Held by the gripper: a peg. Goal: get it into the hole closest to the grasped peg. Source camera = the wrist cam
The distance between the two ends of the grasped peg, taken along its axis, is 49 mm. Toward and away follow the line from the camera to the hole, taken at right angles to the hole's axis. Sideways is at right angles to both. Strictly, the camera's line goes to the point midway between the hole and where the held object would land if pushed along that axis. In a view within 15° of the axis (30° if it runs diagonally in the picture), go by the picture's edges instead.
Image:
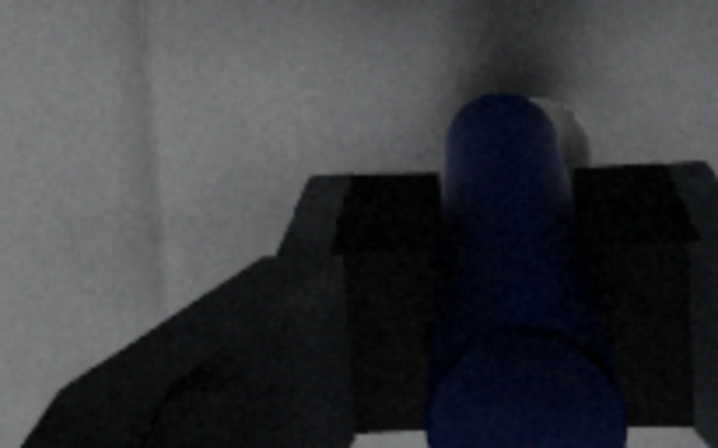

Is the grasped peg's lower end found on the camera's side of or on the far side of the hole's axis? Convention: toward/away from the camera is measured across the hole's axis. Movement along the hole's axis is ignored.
camera's side

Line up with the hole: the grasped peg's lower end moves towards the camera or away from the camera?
away

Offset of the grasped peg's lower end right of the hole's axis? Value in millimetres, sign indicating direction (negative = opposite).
-4

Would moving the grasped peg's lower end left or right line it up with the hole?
right

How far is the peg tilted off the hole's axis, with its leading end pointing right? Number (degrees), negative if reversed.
7

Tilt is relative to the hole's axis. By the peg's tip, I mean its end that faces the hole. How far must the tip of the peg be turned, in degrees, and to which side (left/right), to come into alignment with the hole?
7 degrees, left

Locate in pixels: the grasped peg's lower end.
(501, 146)

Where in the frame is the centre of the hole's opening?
(534, 155)

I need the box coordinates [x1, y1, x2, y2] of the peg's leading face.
[445, 91, 558, 200]

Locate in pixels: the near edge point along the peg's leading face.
(479, 95)

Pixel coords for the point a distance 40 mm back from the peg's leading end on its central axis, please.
(519, 345)

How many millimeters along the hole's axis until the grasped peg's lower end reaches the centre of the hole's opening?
4 mm

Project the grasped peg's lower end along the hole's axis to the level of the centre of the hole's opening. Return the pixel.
(497, 135)

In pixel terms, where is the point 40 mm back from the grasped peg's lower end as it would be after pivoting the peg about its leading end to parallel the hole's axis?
(576, 338)
